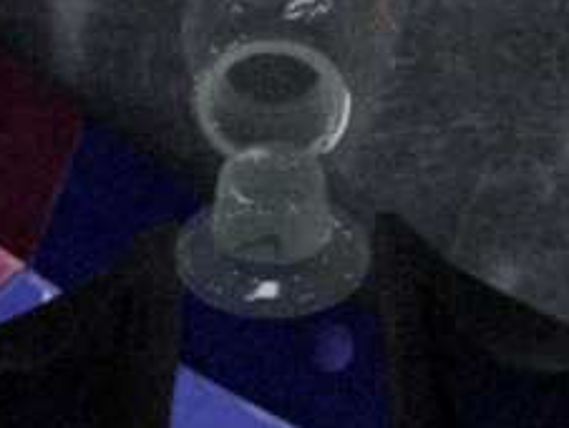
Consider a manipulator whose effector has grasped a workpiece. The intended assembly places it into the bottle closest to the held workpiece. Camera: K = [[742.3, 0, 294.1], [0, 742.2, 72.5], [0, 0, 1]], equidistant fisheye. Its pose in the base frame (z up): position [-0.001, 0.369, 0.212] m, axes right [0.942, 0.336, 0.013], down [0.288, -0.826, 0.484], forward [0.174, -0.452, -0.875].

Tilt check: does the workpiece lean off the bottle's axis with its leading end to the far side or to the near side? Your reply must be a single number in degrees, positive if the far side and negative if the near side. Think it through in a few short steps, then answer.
Leading end at [271, 178]
20 mm back along its center line: [272, 252]
If it were straight, that would be at [270, 240]
The difference has a component of 12.4 px to the far side
At about 3.77 px/mm, that's 12.4 / 3.77 = 3.3 mm
Its tail end leans asin(3.3 / 20) = 9° that way, so its leading end points to the near side
So: -9
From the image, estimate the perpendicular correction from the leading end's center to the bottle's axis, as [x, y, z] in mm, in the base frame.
[-5.0, 14.6, 0.0]
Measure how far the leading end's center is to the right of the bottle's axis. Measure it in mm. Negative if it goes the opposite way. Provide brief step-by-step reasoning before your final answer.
Leading end at [271, 178], bottle at [271, 106]
Gap along the axis ≈ 4.2 mm
Pushed straight in, it lands at [272, 167]
Its miss has a component of 1.5 px right
Scale that way ≈ 4.69 px/mm
Offset = 1.5 / 4.69 = 0.3 mm
So: 0.3
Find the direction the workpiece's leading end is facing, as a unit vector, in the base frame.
[-0.07, 0.15, -0.99]
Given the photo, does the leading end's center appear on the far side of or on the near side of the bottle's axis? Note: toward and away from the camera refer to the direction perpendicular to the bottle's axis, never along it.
far side
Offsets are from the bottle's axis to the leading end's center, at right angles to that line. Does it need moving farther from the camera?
No.
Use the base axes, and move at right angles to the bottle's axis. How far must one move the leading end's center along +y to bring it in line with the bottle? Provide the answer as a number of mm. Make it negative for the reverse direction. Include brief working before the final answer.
Move right ≈ -0.3 mm, along [0.95, 0.30, 0.00]
Move to the far side ≈ -15.5 mm, along [0.30, -0.95, 0.00]
y: -0.3 × 0.3 + -15.5 × -0.95 = 14.6 mm
So: 14.6
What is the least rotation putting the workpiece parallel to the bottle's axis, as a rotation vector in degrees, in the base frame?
[-9, -4, 0]
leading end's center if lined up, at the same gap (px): [271, 117]
